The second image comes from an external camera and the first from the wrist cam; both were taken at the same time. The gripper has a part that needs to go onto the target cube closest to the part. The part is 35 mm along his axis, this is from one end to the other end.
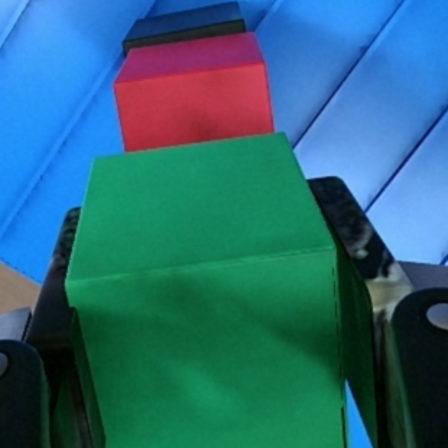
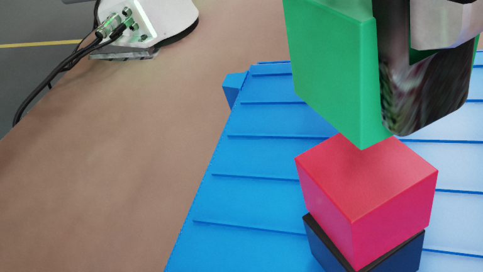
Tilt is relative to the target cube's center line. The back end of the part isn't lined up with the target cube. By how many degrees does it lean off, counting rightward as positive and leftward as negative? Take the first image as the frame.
+4.3°
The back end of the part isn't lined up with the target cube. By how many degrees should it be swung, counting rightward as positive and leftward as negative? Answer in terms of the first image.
-4.3°
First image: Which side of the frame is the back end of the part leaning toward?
Right
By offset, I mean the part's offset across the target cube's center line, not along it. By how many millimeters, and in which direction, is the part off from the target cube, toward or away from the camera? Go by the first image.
5.2 mm away from the camera
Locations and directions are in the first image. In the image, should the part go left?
Yes
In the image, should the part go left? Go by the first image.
Yes
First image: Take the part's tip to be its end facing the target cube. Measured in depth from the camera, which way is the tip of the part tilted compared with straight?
Toward the camera
